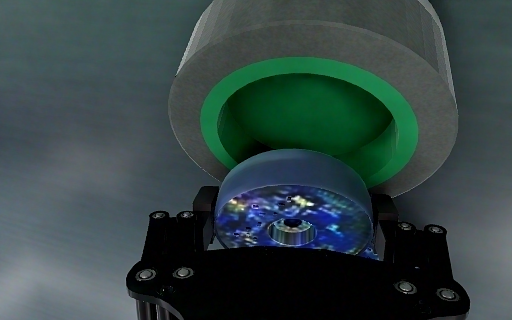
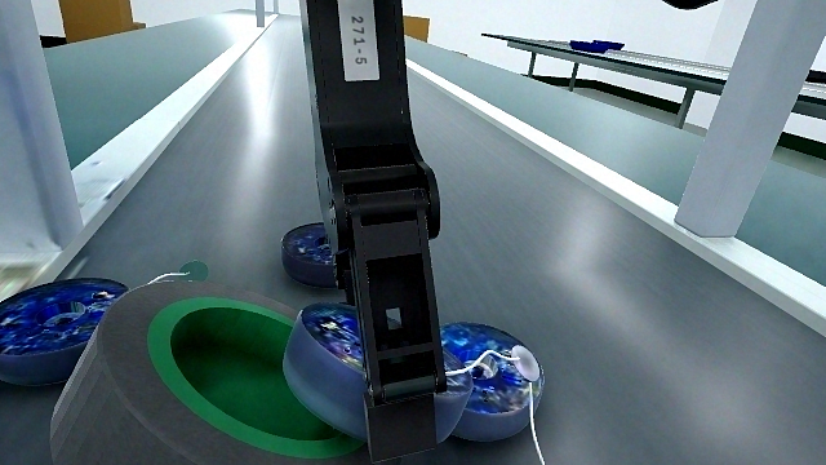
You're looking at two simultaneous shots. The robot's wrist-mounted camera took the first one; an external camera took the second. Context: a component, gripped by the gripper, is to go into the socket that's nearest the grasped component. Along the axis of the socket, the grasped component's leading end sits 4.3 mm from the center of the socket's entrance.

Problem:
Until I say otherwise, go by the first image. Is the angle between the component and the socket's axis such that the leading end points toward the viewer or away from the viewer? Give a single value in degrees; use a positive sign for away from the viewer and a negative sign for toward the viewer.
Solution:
+7

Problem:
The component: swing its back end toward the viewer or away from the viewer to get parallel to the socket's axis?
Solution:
away

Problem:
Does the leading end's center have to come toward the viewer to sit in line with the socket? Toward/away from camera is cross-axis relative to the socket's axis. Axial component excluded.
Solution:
yes

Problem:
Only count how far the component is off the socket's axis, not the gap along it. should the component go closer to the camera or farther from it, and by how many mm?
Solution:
closer to the camera, 33.7 mm

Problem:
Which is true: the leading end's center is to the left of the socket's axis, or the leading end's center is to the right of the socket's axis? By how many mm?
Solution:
left, 1.8 mm

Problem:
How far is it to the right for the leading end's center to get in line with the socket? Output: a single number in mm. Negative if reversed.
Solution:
+1.8

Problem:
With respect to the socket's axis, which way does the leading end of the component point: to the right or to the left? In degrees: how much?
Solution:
left, 5°

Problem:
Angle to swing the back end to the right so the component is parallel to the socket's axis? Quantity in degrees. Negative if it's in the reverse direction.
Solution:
-5

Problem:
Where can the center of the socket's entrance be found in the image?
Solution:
(304, 140)

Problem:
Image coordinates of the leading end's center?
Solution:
(293, 195)

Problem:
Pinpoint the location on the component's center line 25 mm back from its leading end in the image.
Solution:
(291, 244)

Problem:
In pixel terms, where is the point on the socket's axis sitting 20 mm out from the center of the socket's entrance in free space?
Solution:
(299, 185)

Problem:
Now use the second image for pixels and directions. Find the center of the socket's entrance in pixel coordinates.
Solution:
(273, 365)

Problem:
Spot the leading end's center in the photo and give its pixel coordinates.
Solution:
(366, 395)

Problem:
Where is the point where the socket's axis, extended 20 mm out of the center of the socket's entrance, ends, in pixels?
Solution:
(302, 316)

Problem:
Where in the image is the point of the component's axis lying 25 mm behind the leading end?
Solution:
(393, 331)

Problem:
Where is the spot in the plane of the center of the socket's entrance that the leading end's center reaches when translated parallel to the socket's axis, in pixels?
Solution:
(360, 405)

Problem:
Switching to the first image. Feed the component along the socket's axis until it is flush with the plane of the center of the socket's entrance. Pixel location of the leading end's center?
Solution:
(294, 186)
